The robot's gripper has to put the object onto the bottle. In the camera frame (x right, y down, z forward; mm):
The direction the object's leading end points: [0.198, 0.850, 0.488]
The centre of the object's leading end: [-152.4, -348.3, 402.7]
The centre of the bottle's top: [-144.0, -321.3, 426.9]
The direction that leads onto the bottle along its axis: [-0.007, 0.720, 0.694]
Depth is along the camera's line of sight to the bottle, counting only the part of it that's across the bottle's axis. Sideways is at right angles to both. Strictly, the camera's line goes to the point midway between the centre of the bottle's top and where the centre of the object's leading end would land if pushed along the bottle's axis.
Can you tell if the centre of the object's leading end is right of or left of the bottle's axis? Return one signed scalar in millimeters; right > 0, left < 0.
-8.0

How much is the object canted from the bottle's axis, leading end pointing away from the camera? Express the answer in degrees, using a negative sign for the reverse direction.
-17

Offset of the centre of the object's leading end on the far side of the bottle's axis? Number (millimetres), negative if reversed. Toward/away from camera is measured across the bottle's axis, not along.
3.6

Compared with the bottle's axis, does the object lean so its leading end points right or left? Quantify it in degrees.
right, 8 degrees
